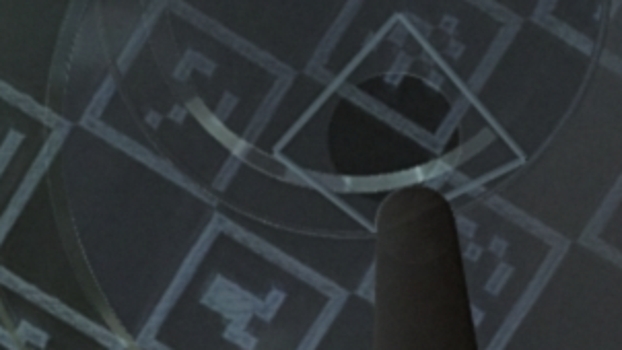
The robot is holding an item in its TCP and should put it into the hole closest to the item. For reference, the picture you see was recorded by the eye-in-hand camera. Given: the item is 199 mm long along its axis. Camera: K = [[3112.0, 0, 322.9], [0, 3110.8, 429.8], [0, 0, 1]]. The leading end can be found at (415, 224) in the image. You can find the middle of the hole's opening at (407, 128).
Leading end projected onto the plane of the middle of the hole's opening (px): (407, 151)
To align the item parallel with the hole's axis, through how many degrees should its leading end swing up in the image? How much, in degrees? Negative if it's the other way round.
4
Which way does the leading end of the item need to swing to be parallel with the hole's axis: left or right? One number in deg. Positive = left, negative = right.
1
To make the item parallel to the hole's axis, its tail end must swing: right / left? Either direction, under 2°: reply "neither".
neither
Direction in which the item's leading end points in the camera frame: [0.02, -0.19, 0.98]
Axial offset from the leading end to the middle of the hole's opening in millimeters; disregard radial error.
Unclear from nearly end-on: about 11 to 38 mm. A look from the side would settle it.
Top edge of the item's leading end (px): (416, 183)
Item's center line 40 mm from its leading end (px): (422, 305)
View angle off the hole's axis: 10°
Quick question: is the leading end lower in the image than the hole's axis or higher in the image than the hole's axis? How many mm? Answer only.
Lower, 2.0 mm
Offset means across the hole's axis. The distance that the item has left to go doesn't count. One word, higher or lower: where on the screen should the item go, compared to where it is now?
higher
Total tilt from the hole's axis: 4°
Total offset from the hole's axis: 2.0 mm
